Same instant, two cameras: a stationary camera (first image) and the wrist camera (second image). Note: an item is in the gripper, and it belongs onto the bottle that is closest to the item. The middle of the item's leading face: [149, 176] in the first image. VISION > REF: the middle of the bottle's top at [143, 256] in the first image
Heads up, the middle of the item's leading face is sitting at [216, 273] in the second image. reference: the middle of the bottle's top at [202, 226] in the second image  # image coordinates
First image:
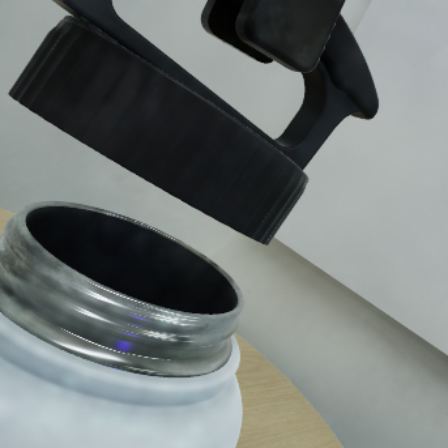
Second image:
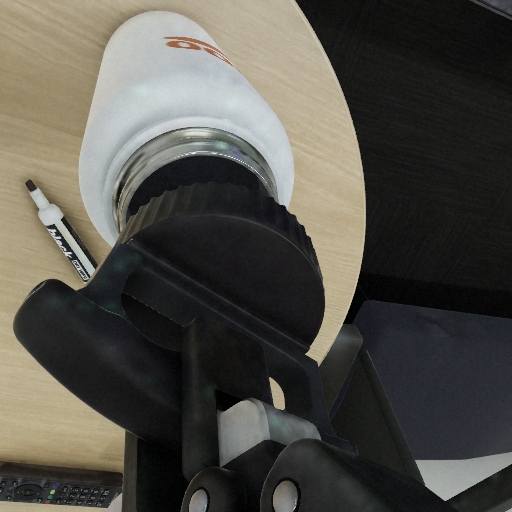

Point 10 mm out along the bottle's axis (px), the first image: [161, 222]
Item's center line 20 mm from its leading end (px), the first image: [192, 110]
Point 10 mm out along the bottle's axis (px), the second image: [206, 240]
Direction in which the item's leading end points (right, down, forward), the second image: [-0.03, -0.55, 0.83]
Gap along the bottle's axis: 19.1 mm
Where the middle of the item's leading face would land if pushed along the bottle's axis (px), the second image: [208, 243]
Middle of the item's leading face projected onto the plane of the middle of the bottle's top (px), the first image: [114, 242]

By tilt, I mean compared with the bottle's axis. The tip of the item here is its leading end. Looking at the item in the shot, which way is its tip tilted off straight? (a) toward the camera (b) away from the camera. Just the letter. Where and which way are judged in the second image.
b

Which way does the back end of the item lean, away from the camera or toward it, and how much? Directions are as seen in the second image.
Toward the camera, 2 degrees.

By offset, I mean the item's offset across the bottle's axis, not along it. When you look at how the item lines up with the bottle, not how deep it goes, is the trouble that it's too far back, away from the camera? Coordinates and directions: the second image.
Yes

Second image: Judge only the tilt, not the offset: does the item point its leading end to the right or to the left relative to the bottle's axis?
Right

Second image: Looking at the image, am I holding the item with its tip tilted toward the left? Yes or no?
No

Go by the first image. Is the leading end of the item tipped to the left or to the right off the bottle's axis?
Left

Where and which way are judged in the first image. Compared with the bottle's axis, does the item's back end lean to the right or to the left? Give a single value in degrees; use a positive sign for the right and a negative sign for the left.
+5
